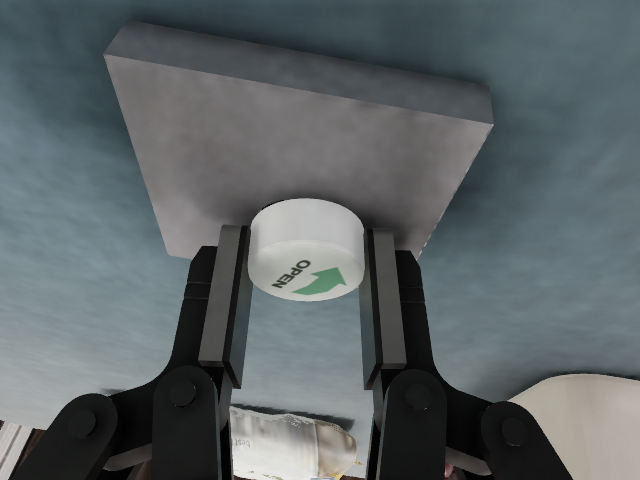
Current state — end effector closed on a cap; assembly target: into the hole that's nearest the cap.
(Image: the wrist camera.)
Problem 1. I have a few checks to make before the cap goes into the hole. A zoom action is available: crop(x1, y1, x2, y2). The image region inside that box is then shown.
crop(180, 130, 420, 370)
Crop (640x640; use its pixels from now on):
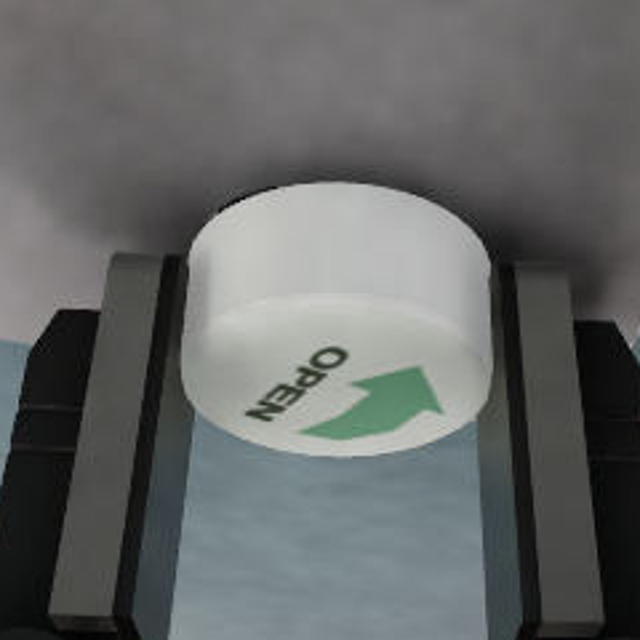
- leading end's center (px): (339, 276)
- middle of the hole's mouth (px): (342, 280)
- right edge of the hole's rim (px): (489, 307)
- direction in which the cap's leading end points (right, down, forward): [0.01, -0.83, 0.55]
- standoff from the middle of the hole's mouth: 2.1 mm
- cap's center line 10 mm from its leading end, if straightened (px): (325, 356)
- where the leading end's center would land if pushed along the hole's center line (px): (342, 260)

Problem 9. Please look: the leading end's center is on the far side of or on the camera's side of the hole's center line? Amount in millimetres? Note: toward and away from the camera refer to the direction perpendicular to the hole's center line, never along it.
camera's side, 3.7 mm

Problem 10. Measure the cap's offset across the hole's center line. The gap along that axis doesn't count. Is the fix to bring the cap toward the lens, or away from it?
Away from the lens, 3.7 mm.

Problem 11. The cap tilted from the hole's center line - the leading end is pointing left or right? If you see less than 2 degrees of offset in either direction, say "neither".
left
